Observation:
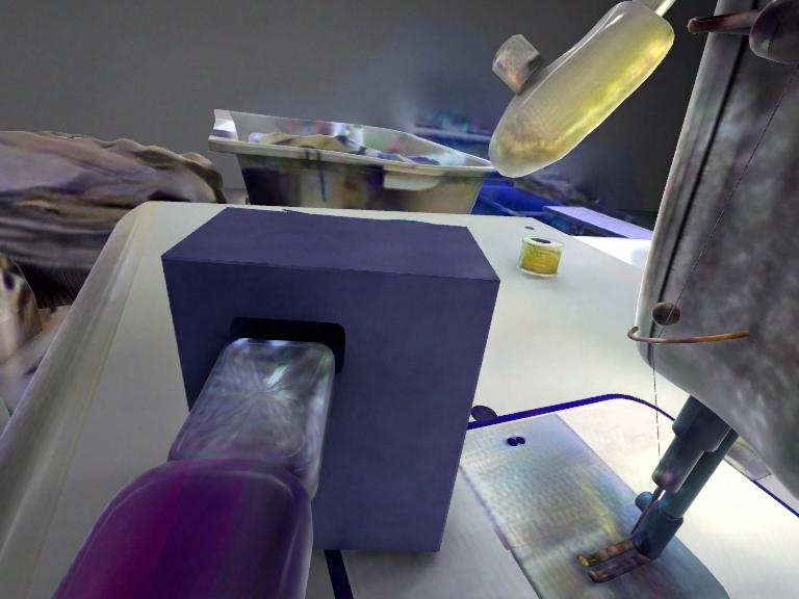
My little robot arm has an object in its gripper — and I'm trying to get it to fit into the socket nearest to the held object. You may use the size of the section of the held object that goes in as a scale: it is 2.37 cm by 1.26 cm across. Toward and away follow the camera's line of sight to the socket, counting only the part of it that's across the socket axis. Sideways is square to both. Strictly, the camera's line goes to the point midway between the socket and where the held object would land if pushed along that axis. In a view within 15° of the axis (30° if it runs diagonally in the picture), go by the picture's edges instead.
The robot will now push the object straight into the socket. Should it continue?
No. Swing the object's rear end 7 deg toward the camera, pivoting on its leading end. Move the object 0.2 cm toward the camera. Then slide it straight in.
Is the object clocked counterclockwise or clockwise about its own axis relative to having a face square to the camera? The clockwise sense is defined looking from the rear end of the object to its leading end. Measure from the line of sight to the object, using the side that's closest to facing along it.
counterclockwise
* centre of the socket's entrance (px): (288, 347)
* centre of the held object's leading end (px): (284, 356)
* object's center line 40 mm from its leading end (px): (222, 546)
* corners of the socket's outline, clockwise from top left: (228, 316), (346, 323), (343, 375), (234, 369)
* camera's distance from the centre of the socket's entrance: 9.6 cm
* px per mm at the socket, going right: 4.5
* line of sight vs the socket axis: 36 deg
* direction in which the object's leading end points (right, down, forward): [-0.02, -0.56, 0.83]
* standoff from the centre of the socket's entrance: 0.1 cm
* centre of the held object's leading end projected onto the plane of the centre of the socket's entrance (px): (285, 353)
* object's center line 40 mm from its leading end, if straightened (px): (220, 526)
